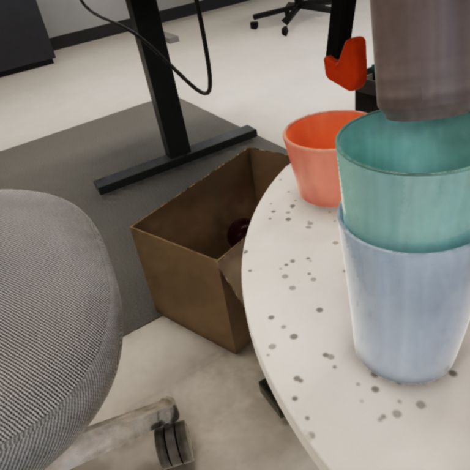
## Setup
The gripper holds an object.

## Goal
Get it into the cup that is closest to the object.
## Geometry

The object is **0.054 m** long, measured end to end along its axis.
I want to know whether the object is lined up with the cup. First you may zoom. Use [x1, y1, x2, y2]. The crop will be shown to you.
[200, 0, 470, 270]
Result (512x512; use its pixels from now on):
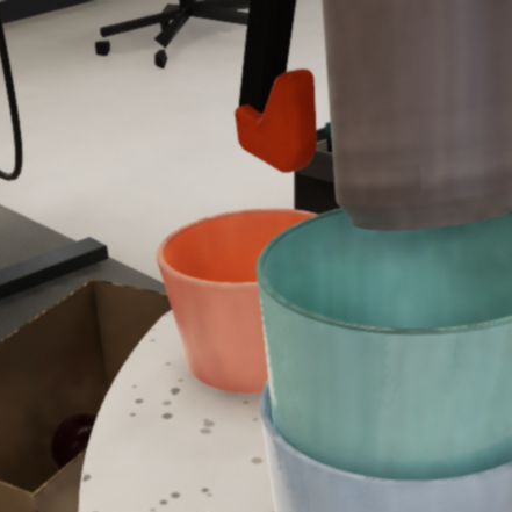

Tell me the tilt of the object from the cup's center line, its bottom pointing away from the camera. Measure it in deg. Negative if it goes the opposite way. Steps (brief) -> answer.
If it were straight, the object would be seen about 68° from end-on
It's seen about 80° from end-on
Its top leans 80 - 68 = 12° farther from the camera, so its bottom points closer to the camera
So: -12

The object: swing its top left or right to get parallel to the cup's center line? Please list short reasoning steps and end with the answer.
Bottom at (434, 212)
20 mm back along its center line: (429, 70)
If it were straight, that would be at (445, 73)
The difference has a component of 16.2 px left
At about 7.71 px/mm, that's 16.2 / 7.71 = 2.1 mm
Its top leans asin(2.1 / 20) = 6° that way, so its bottom points right
So: Right

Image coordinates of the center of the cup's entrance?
(412, 258)
